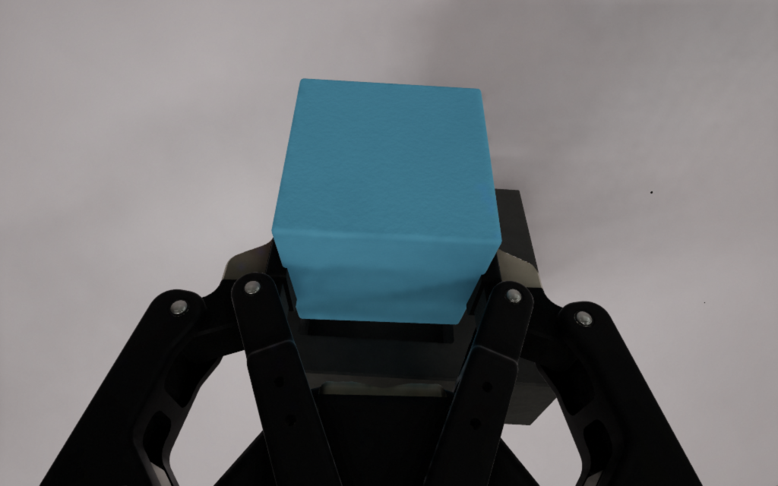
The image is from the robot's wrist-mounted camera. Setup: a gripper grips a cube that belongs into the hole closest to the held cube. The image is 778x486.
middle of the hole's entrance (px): (379, 274)
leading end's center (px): (381, 252)
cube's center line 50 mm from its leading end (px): (388, 172)
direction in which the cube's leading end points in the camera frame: [-0.06, 0.52, 0.85]
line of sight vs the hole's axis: 36 deg
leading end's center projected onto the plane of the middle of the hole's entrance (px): (379, 281)
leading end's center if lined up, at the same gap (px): (382, 246)
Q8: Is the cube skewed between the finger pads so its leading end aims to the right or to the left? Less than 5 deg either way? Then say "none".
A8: none
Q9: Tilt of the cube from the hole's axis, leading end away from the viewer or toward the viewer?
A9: away
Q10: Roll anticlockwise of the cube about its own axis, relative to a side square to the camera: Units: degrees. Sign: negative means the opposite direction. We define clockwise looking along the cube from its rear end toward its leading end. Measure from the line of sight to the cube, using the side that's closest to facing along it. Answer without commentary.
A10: 2
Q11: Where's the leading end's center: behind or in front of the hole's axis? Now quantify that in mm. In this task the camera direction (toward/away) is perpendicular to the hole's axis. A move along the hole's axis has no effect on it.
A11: in front, 4 mm
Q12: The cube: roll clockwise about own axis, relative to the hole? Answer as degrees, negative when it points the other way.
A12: -1
